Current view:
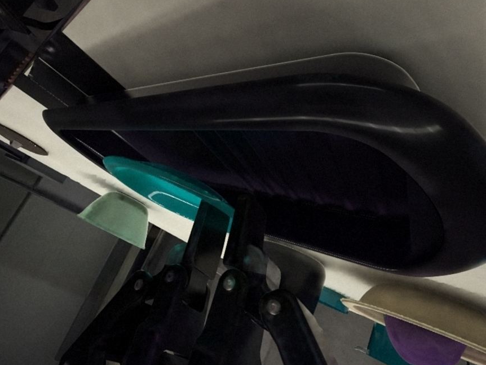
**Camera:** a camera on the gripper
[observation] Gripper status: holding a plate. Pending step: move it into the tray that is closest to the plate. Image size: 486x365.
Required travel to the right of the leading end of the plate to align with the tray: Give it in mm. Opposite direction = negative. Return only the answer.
+10.7

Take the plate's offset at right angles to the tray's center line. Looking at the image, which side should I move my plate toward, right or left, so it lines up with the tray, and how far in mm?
Right, 10.7 mm

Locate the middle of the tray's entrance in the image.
(200, 191)

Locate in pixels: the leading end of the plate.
(184, 186)

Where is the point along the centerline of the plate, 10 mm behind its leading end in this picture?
(177, 200)

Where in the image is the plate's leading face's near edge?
(189, 172)

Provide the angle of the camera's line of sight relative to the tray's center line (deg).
76

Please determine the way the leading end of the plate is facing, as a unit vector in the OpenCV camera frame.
[0.42, -0.87, 0.27]

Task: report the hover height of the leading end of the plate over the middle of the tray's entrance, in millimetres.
1.4

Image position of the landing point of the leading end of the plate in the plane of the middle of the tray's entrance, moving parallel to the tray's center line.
(185, 184)

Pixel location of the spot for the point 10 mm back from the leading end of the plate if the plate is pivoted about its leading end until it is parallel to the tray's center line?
(177, 200)
